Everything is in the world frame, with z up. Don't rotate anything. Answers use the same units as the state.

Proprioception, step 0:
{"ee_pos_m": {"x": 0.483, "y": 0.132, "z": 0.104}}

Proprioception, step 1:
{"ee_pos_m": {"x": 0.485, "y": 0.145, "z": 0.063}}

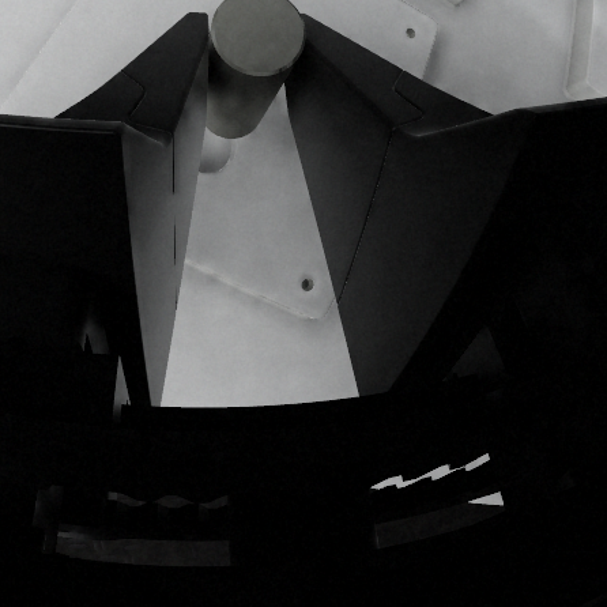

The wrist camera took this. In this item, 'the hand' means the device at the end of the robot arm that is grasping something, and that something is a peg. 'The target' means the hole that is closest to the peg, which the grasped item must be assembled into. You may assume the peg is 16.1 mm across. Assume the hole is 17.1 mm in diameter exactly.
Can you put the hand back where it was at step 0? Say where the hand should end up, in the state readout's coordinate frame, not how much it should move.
{"x": 0.483, "y": 0.132, "z": 0.104}
